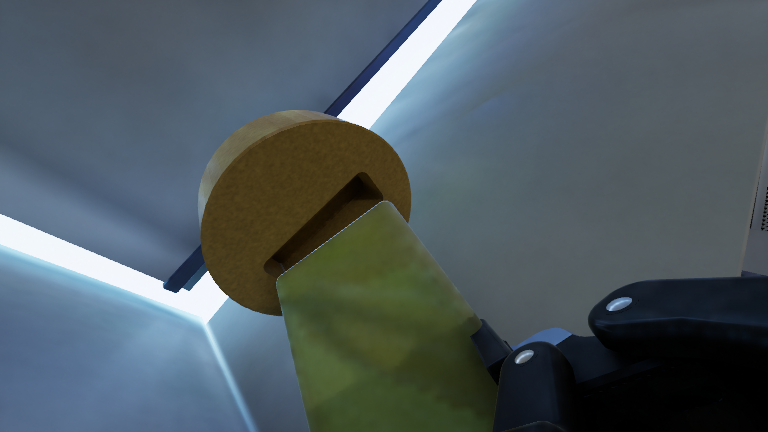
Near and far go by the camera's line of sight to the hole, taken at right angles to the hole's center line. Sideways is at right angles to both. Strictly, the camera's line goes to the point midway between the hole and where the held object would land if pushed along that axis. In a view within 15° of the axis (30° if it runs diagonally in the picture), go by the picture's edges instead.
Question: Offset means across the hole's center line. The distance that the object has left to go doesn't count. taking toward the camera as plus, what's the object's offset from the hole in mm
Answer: -4.7 mm
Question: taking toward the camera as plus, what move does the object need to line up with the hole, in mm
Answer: +4.7 mm
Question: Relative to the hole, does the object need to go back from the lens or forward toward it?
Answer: Forward toward the lens, 4.7 mm.
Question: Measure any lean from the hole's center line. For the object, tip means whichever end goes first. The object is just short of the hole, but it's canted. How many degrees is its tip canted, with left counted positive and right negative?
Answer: -11°
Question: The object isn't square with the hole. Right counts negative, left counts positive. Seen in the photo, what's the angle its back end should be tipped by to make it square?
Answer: -11°
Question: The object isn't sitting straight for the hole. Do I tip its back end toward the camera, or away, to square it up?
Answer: Toward
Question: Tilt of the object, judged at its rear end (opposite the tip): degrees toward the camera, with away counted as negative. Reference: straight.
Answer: -10°
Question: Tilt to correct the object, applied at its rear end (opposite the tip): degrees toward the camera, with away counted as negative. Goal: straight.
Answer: 10°
